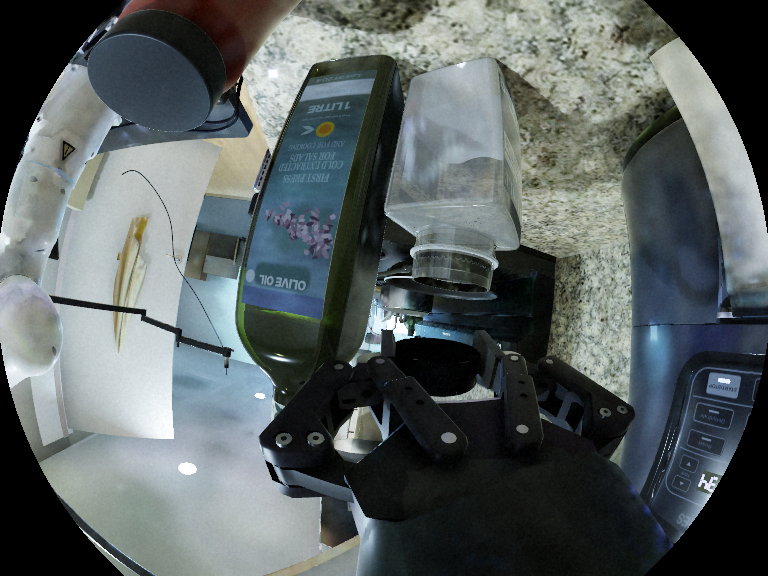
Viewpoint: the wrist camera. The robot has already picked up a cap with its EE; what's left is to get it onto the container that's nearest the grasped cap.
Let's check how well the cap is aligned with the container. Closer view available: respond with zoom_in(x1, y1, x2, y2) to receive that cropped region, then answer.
zoom_in(360, 260, 530, 430)
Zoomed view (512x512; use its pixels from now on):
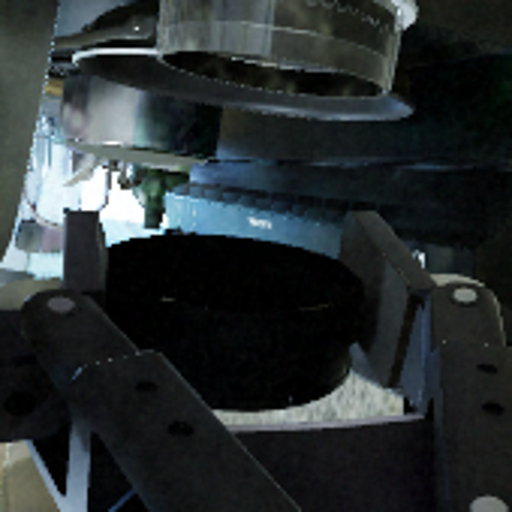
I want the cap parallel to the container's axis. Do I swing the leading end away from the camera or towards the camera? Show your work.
If it were straight, the cap would be seen about 95° from end-on
It's seen about 106° from end-on
Its tail end leans 106 - 95 = 11° away from the camera, so its leading end points towards the camera
=> Away
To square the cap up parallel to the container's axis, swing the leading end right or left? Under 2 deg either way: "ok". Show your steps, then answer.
Leading end at (229, 267)
10 mm back along its center line: (224, 313)
If it were straight, that would be at (221, 315)
The difference has a component of 2.7 px right
At about 4.92 px/mm, that's 2.7 / 4.92 = 0.5 mm
Its tail end leans asin(0.5 / 10) = 3° that way, so its leading end points left
=> Right
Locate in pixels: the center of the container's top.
(272, 77)
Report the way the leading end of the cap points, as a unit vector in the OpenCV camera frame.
[0.07, -1.00, -0.07]
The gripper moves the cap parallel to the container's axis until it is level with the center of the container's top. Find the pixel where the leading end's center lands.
(259, 75)
